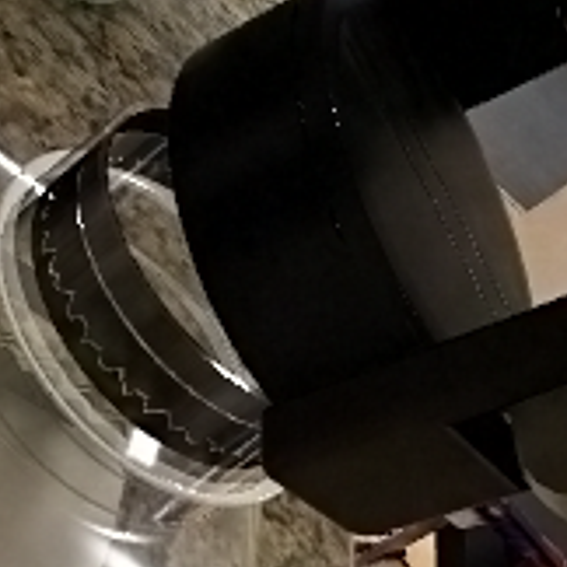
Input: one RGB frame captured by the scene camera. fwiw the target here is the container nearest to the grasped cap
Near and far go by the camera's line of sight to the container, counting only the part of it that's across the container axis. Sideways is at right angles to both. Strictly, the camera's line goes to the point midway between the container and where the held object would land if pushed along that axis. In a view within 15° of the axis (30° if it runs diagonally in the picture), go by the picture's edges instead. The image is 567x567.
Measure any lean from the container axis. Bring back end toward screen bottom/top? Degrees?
Toward screen top, 13.6°

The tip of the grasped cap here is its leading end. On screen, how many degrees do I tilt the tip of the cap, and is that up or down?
13.6°, down

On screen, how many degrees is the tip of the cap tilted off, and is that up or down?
13.6°, up

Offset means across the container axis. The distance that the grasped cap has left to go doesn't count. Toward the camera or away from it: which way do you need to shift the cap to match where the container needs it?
Away

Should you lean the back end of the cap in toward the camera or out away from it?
toward

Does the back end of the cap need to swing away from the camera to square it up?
No

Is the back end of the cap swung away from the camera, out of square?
Yes

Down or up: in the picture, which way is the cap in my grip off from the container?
down
